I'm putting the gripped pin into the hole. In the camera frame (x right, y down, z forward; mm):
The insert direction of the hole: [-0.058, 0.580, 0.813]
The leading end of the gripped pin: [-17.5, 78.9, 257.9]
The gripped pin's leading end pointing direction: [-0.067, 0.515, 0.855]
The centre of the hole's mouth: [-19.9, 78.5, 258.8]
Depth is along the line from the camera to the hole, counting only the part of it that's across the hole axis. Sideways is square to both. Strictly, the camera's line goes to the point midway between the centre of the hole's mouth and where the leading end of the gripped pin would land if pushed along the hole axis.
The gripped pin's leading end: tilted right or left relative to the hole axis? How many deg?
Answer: 0 degrees
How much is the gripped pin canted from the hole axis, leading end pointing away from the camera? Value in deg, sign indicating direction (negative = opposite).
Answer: +4
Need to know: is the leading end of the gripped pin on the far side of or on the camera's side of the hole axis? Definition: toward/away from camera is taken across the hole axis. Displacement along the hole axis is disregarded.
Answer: Camera's side
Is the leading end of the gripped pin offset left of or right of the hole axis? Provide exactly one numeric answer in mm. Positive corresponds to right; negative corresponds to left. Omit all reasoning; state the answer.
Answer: +2
